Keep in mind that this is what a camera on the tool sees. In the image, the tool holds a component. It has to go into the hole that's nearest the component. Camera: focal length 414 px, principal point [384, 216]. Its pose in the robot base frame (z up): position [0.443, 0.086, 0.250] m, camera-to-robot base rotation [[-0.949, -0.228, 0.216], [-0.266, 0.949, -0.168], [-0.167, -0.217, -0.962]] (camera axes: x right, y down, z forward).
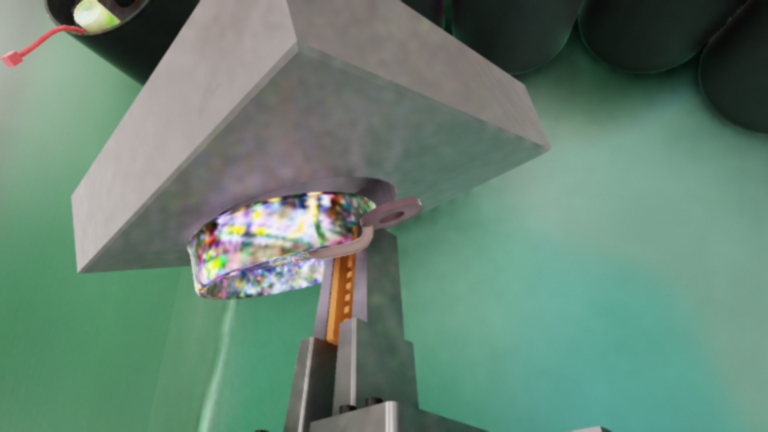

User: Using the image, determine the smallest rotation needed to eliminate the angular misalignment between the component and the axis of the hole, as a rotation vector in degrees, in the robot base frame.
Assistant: [-1, -1, 0]
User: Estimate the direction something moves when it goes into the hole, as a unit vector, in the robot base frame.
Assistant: [0.52, -0.85, 0.00]
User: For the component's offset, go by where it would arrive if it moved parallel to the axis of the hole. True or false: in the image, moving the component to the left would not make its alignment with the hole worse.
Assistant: False
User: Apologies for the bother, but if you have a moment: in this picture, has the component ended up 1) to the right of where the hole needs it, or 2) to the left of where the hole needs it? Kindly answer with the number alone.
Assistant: 2
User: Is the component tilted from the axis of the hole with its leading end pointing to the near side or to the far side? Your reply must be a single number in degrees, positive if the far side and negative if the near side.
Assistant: 1
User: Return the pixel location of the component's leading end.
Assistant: [287, 226]
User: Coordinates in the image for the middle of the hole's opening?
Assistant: [307, 217]
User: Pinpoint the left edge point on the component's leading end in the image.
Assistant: [193, 247]
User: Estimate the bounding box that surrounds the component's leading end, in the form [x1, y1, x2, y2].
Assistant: [189, 188, 372, 255]
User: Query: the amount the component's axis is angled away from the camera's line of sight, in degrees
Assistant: 72°
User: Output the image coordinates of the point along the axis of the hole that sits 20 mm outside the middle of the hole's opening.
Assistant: [318, 264]
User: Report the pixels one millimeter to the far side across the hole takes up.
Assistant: 0.7
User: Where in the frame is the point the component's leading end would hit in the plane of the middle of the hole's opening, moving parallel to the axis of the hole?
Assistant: [286, 222]
